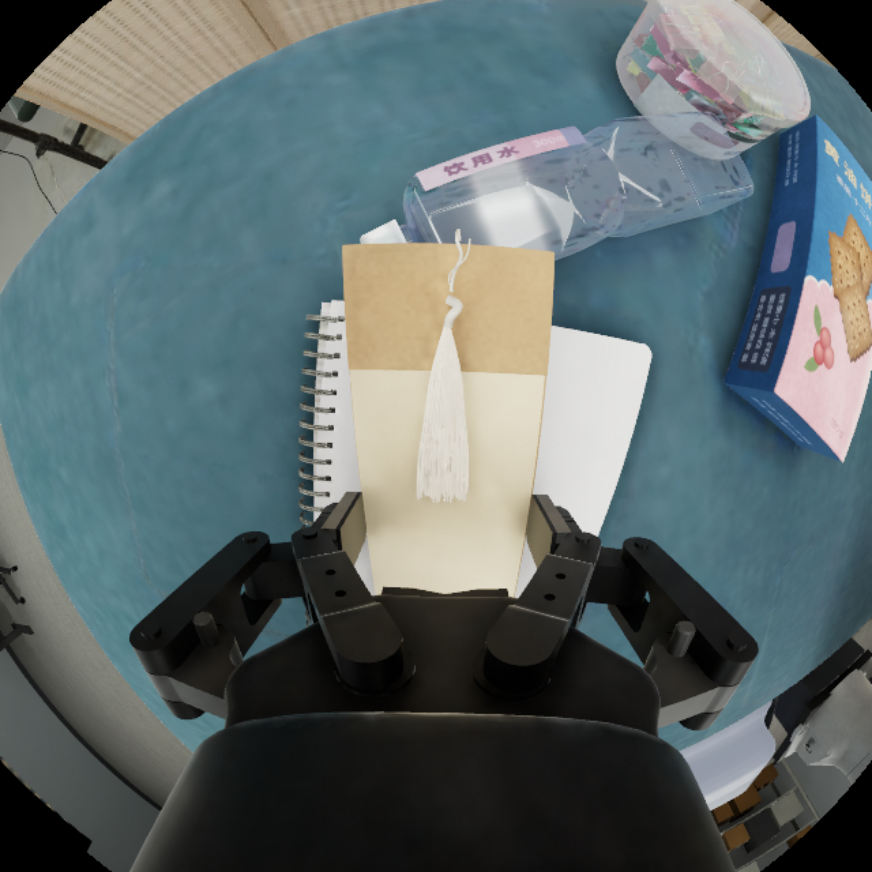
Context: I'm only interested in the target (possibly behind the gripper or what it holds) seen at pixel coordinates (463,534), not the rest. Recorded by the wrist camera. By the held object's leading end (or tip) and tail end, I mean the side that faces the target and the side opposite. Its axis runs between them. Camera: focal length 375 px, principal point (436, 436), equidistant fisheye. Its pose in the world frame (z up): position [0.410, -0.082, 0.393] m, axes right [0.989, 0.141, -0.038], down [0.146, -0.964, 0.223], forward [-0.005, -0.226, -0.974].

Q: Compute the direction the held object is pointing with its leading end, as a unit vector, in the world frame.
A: [-0.03, 0.20, -0.98]

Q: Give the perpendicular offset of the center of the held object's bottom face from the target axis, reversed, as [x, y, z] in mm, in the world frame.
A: [11.8, -21.9, 0.0]

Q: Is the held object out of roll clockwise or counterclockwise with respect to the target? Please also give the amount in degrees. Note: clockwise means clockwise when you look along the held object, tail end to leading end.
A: Counterclockwise, 8°

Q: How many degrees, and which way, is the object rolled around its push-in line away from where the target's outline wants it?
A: 8° counterclockwise.

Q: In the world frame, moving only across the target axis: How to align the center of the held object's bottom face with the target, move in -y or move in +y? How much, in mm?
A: -y, 21.9 mm

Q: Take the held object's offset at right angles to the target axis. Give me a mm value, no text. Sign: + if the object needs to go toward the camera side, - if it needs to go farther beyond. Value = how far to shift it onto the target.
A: -23.7

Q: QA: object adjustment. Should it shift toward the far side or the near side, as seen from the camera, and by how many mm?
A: Far side, 23.7 mm

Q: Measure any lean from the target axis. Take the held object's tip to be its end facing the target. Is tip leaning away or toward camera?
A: toward

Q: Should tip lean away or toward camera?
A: away

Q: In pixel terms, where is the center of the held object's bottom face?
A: (446, 512)

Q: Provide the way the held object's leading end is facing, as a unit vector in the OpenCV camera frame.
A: [0.04, -0.41, 0.91]

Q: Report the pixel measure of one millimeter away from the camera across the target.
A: 1.8

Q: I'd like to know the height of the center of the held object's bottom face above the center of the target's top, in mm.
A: 24.5 mm

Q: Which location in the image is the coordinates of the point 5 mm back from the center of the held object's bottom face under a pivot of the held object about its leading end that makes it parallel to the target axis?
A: (446, 517)

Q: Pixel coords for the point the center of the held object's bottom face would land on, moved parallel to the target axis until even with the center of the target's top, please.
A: (446, 491)
